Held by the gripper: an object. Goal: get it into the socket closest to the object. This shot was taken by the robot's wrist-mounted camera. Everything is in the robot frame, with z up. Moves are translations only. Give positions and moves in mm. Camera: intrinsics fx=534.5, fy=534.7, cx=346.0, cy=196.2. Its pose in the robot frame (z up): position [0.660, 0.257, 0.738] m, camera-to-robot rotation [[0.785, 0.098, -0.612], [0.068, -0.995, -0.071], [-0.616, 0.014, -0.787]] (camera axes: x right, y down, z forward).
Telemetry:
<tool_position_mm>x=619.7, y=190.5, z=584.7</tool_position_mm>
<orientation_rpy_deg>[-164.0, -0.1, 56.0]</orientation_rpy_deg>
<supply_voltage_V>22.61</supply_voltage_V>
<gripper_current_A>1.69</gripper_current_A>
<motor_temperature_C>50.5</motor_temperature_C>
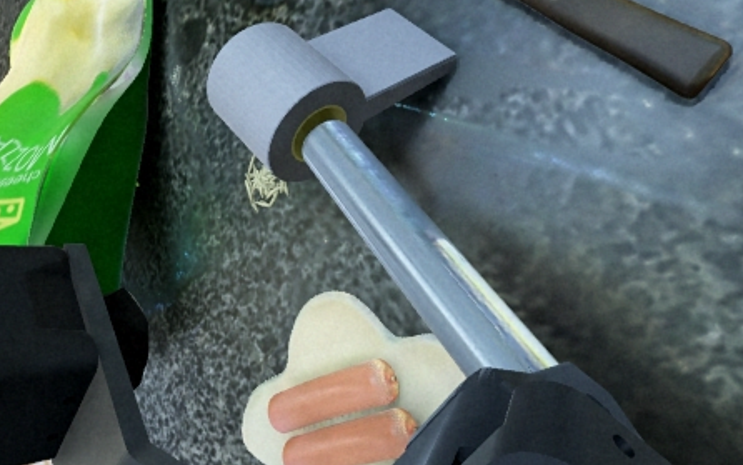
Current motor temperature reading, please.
50.5 C

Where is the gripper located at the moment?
x=619.7, y=190.5, z=584.7

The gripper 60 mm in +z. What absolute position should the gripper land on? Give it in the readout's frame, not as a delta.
x=619.7, y=190.5, z=644.7
